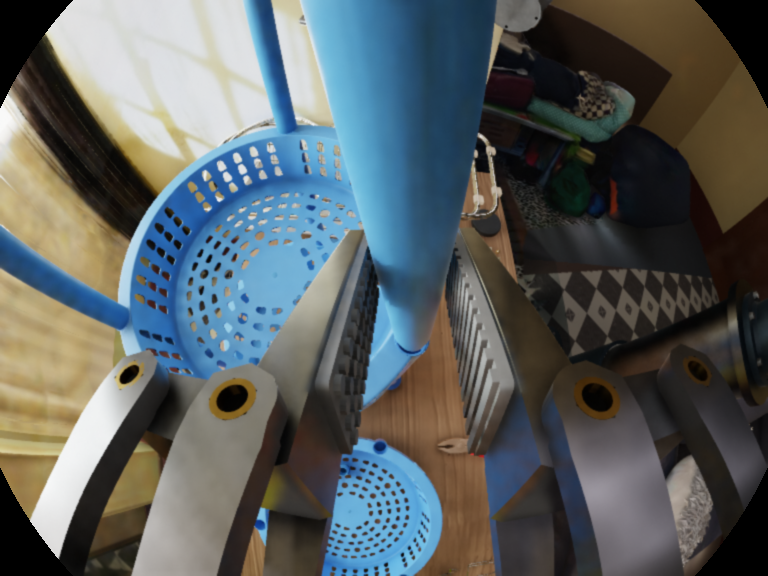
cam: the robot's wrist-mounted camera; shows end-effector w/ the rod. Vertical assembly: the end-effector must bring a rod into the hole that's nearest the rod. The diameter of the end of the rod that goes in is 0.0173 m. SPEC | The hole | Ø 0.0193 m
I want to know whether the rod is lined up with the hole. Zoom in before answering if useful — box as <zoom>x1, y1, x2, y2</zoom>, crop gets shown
<zoom>360, 280, 460, 380</zoom>
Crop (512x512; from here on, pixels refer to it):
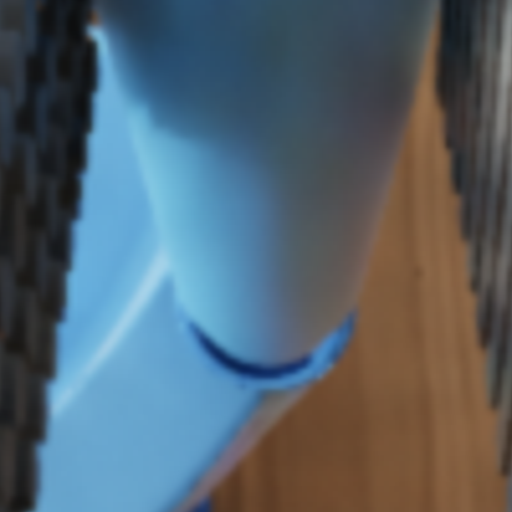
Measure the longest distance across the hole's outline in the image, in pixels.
157 px
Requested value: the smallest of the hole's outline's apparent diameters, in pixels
151 px
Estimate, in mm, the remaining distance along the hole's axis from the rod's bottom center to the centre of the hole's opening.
Unclear from nearly end-on: about 0 to 7 mm. A side view would settle it.
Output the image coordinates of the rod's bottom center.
(269, 297)
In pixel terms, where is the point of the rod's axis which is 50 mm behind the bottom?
(269, 179)
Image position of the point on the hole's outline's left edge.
(187, 301)
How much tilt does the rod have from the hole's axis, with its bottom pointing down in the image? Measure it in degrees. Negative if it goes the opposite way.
0
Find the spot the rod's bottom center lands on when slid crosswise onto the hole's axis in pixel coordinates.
(270, 294)
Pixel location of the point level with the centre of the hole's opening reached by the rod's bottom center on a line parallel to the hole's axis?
(266, 304)
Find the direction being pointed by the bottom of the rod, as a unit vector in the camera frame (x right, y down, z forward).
[0.09, 0.38, 0.92]
